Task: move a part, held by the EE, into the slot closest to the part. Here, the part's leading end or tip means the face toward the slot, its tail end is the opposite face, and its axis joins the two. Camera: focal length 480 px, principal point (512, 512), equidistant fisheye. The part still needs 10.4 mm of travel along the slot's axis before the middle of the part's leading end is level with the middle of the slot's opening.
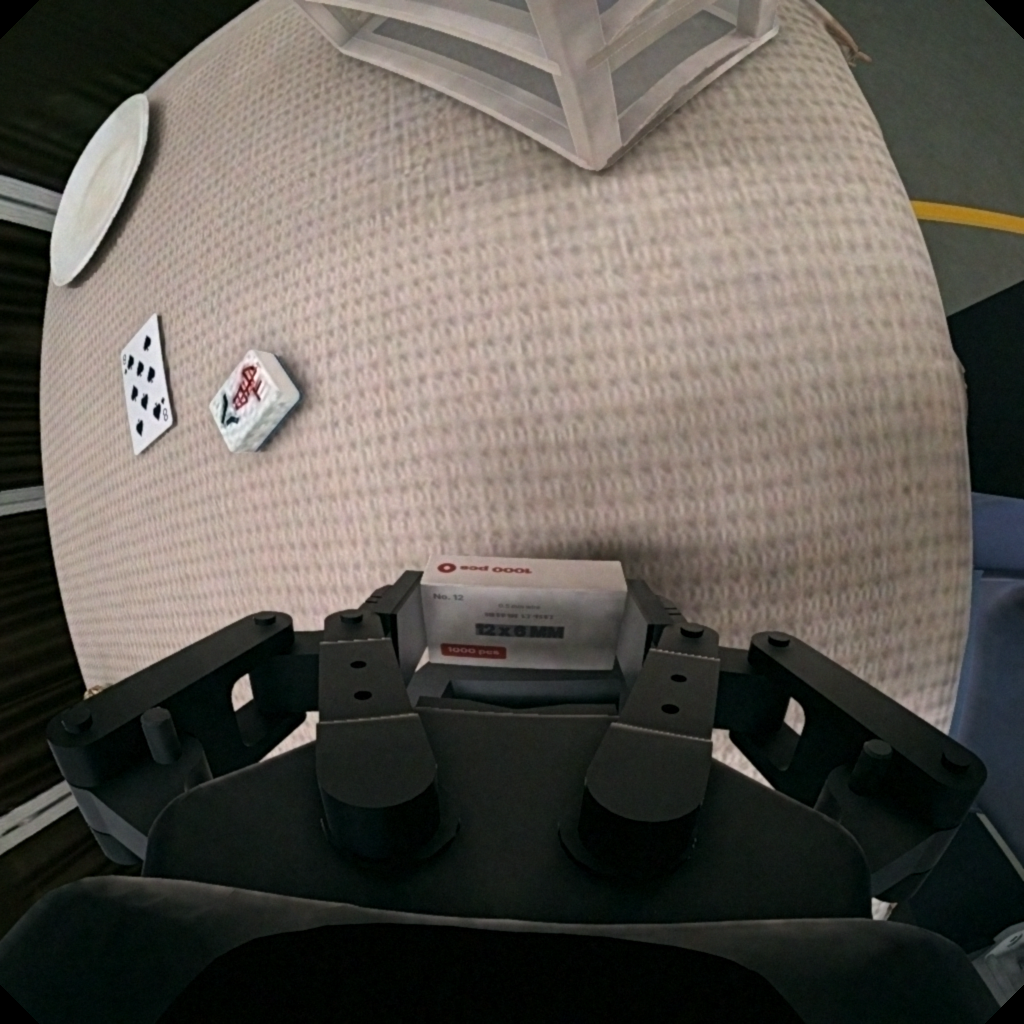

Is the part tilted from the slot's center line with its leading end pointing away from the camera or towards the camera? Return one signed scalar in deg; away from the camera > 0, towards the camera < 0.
10

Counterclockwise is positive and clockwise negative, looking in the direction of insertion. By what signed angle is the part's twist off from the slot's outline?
+10°

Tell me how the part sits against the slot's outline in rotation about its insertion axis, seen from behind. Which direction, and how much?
Counterclockwise, 10 degrees

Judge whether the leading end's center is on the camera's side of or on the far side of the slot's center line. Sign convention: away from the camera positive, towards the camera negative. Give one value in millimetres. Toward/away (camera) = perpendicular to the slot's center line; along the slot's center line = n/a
9.9

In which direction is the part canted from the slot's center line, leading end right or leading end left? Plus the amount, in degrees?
left, 10°
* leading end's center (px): (521, 651)
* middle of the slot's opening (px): (526, 697)
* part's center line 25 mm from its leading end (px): (524, 586)
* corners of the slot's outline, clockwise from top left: (449, 679), (621, 678), (618, 715), (432, 711)
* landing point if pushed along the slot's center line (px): (527, 677)
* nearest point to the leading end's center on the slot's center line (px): (520, 671)
